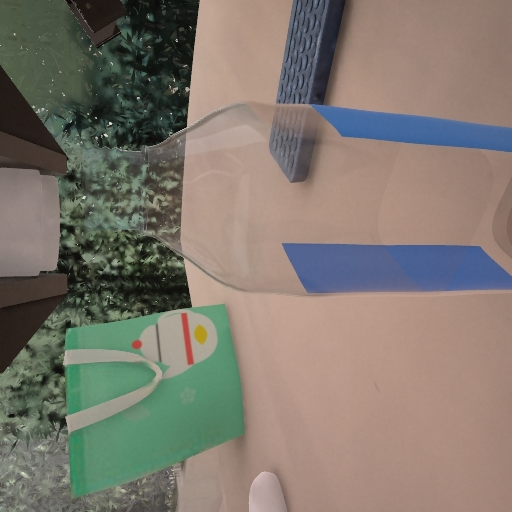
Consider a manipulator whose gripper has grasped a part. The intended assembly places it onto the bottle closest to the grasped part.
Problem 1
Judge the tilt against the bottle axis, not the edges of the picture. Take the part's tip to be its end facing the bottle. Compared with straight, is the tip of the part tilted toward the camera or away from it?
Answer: The tip is tilted 11° away from the camera.

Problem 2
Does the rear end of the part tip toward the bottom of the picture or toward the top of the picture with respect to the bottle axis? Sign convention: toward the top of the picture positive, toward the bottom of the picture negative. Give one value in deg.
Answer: 1

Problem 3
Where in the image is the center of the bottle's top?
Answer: (90, 188)

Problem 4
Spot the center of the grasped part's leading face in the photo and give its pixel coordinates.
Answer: (54, 223)

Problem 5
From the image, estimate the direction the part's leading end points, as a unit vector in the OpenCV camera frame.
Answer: [0.88, 0.00, 0.47]

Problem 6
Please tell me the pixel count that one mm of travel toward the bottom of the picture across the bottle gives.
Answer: 3.2

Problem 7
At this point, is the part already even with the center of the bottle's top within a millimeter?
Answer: no

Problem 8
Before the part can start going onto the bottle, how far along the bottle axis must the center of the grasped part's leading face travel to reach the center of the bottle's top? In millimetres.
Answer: 10.5 mm

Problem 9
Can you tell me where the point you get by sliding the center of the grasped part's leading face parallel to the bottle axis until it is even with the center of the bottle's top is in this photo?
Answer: (90, 224)
